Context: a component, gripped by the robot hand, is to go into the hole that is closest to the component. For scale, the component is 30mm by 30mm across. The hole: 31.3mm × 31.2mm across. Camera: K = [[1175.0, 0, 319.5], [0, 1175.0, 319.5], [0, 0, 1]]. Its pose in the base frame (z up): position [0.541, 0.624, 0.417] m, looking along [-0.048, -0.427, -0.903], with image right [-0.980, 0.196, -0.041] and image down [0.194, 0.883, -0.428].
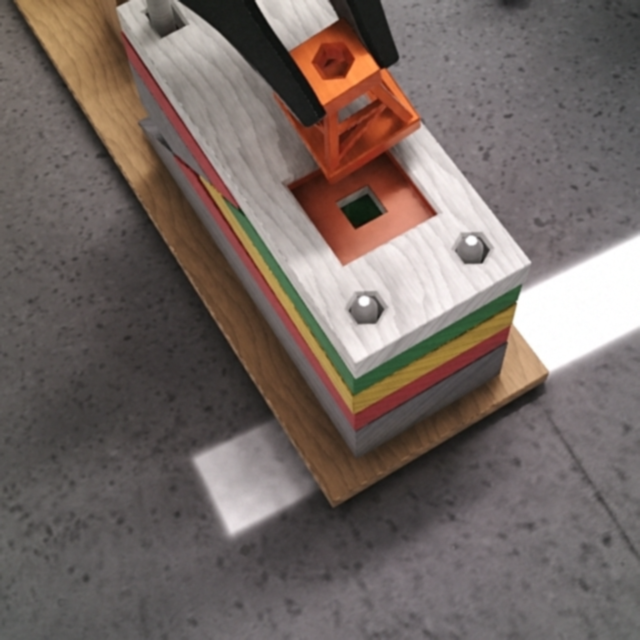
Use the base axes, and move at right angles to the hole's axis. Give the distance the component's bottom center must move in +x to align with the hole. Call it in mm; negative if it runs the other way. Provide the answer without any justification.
1.3
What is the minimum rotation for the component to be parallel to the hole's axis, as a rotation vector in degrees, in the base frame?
[15, -8, 0]
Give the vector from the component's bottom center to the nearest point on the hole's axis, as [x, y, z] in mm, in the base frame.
[1.3, 23.0, 0.0]
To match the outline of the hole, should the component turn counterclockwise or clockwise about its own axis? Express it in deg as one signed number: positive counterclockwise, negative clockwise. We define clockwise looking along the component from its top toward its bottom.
0.0
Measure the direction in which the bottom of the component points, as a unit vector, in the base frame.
[-0.13, -0.26, -0.96]
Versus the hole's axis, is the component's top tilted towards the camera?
Yes
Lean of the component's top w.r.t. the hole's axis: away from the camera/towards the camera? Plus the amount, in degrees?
Towards, 16.5°
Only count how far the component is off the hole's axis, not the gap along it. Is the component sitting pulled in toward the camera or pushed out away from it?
Pushed out away from the camera, 22.8 mm.
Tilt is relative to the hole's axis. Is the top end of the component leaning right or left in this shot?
Left.
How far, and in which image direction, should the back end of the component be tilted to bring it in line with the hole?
4.5° to the right
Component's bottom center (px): [348, 114]
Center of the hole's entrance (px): [361, 197]
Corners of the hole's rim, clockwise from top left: [283, 182], [379, 131], [441, 212], [342, 267]
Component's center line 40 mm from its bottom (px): [333, 62]
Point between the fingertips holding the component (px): [347, 91]
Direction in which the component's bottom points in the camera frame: [0.11, 0.15, 0.98]
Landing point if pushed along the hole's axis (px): [348, 129]
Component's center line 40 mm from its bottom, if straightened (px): [345, 21]
